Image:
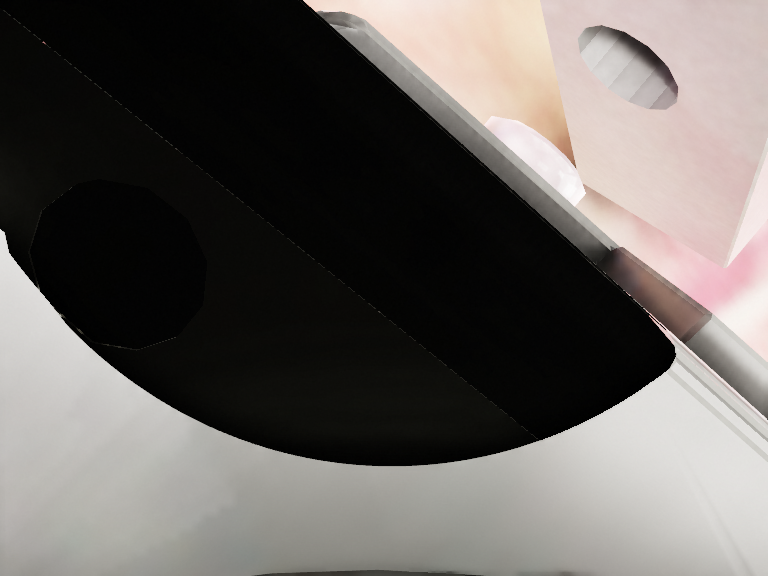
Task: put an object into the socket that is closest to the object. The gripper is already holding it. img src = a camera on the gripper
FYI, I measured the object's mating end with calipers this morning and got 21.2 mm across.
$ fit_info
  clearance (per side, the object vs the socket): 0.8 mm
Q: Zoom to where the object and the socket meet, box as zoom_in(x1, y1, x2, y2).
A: zoom_in(420, 0, 760, 340)
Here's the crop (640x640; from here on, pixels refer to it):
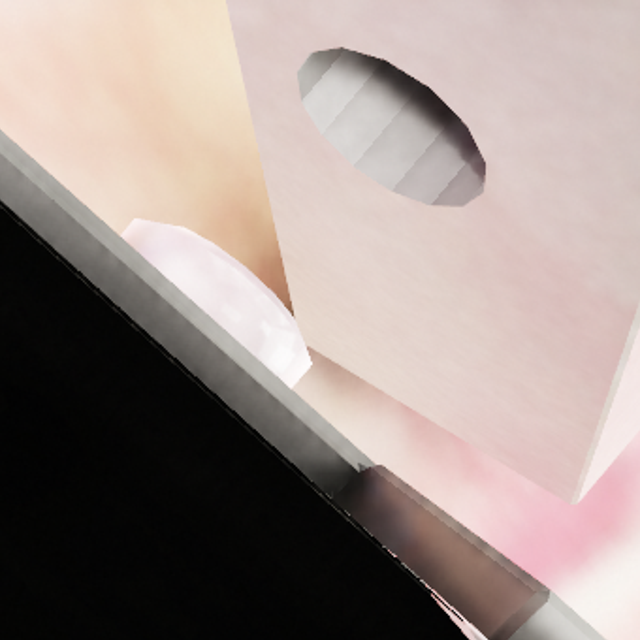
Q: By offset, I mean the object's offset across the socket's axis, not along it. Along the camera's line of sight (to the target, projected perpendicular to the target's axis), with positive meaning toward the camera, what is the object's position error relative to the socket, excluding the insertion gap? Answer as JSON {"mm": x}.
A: {"mm": 12.9}
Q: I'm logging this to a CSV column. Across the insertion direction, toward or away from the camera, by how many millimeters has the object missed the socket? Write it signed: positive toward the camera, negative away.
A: 12.9
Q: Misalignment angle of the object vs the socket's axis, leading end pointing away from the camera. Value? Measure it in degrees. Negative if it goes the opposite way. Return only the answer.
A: -4.1
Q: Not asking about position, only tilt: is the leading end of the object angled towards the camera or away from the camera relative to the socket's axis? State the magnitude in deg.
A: towards, 4.1 deg
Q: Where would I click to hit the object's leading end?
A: [230, 281]
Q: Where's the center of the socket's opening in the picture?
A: [388, 130]
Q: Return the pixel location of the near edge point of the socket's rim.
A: [427, 85]
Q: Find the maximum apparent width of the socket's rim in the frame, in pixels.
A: 222 px
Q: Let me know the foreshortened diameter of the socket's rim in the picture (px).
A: 107 px
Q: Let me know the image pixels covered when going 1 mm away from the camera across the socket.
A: 4.8
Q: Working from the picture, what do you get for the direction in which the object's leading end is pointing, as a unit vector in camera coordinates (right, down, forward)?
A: [0.64, -0.76, -0.09]
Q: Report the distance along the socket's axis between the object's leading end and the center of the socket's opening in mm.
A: 25.9 mm
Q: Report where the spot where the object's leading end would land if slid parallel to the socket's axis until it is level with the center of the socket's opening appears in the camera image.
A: [412, 62]
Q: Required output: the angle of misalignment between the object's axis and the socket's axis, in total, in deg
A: 4.1 deg
